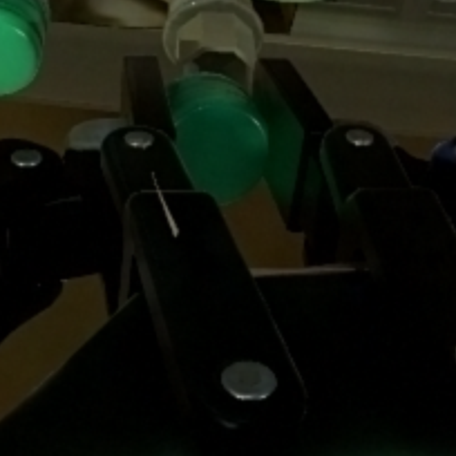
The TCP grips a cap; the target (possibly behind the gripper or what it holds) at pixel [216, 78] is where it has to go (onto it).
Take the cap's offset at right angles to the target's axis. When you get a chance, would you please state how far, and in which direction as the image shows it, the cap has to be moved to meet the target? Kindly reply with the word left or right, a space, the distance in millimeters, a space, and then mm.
right 4.4 mm

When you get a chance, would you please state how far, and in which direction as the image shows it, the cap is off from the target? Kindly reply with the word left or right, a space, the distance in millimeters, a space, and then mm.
left 4.4 mm

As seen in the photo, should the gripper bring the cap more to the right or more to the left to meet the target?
It should bring it more to the right.

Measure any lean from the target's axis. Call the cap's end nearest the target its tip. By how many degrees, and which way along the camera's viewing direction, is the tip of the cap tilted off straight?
21° away from the camera

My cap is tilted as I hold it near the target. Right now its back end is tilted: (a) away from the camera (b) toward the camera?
b

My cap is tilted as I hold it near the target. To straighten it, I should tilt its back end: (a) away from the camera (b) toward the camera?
a

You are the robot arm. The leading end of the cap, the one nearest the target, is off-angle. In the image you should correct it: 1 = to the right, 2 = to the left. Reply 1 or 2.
1

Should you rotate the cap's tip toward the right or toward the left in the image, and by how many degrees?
Toward the right, 9°

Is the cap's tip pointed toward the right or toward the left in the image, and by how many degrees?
Toward the left, 9°
